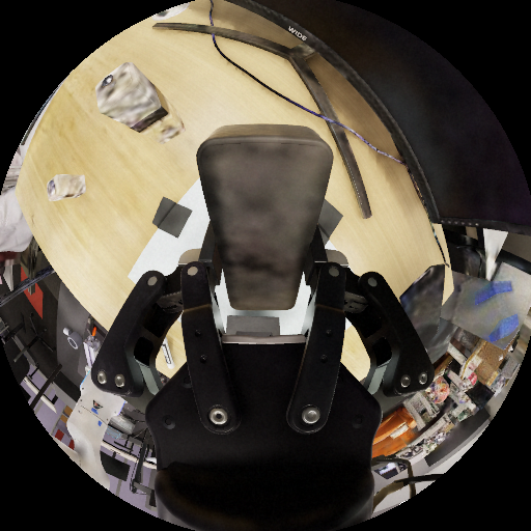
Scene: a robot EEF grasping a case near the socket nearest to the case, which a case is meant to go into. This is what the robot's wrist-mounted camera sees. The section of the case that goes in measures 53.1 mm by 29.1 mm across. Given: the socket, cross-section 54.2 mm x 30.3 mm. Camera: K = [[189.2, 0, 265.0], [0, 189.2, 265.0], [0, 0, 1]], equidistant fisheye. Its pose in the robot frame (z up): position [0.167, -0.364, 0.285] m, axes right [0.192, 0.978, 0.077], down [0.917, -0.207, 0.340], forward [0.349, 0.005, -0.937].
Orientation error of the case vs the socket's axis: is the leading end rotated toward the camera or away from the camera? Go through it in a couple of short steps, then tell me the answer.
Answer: Leading end at (262,296)
50 mm back along its center line: (262,256)
If it were straight, that would be at (269,256)
The difference has a component of 1.7 px toward the camera
At about 1.13 px/mm, that's 1.7 / 1.13 = 1.5 mm
Its rear end leans asin(1.5 / 50) = 2° that way, so its leading end points away from the camera
Answer: Away

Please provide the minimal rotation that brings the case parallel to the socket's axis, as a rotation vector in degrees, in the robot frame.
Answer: [-3, 0, -5]

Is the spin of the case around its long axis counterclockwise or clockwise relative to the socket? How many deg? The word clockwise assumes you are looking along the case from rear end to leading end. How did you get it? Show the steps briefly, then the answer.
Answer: Across its leading end, its midline runs from (236,295) to (288,296)
Matched to the socket, that would run from (236,296) to (288,295)
So it's rolled about 1° clockwise
Answer: Clockwise, 1°

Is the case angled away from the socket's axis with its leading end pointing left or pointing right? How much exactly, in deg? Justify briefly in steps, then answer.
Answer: Leading end at (262,296)
50 mm back along its center line: (262,256)
If it were straight, that would be at (269,256)
The difference has a component of 6.8 px left
At about 1.55 px/mm, that's 6.8 / 1.55 = 4.4 mm
Its rear end leans asin(4.4 / 50) = 5° that way, so its leading end points right
Answer: Right, 5°

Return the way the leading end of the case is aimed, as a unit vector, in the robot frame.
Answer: [0.85, -0.15, -0.51]

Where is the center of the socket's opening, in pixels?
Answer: (254,341)

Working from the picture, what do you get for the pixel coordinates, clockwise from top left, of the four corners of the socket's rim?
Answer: (236,331), (272,332), (272,351), (235,350)

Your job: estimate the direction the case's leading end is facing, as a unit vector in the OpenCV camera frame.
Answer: [-0.02, 0.64, 0.77]

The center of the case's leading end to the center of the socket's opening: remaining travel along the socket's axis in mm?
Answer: Hard to tell from this far: about 107 to 136 mm. A closer look would help.

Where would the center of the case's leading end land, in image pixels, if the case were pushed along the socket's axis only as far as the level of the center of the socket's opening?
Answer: (253,341)
